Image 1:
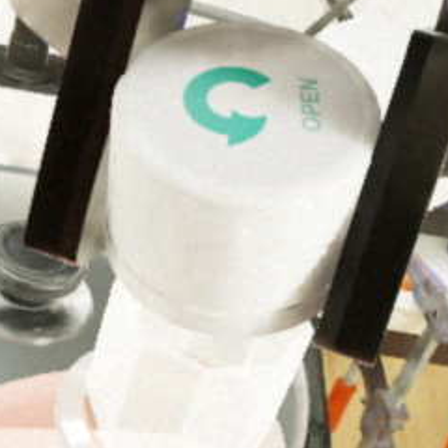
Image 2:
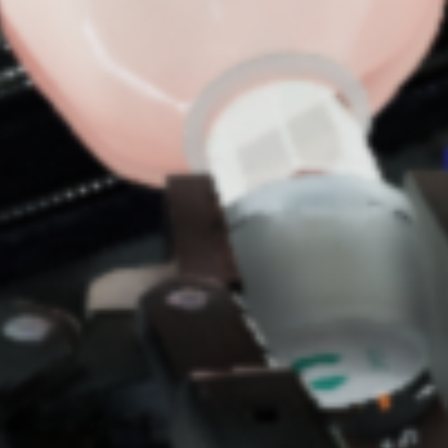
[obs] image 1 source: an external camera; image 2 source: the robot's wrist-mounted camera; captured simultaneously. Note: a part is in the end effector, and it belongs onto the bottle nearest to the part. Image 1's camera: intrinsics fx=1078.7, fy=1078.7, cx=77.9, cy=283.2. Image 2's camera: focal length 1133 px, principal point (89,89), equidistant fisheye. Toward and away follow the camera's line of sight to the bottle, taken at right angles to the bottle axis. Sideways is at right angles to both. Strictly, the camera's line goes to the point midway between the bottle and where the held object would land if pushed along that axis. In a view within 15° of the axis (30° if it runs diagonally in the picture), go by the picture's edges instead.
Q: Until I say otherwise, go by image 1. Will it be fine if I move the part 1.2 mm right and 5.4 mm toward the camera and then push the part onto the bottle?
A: No. Tilt the part's tail end 8 degrees right and 13 degrees away from the camera, pivoting on its leading end. Then make that move, and push it straight on.
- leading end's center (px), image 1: (227,238)
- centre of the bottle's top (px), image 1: (213,304)
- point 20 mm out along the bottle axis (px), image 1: (260,178)
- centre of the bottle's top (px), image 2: (310,223)
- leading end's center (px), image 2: (312,229)
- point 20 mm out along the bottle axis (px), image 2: (343,318)
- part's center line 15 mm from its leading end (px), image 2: (323,319)
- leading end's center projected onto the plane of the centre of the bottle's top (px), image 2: (302,200)
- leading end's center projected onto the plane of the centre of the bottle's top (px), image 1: (213,276)

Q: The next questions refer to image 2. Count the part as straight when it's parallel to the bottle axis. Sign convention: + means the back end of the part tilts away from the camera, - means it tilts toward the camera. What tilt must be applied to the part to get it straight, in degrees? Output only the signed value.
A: -11
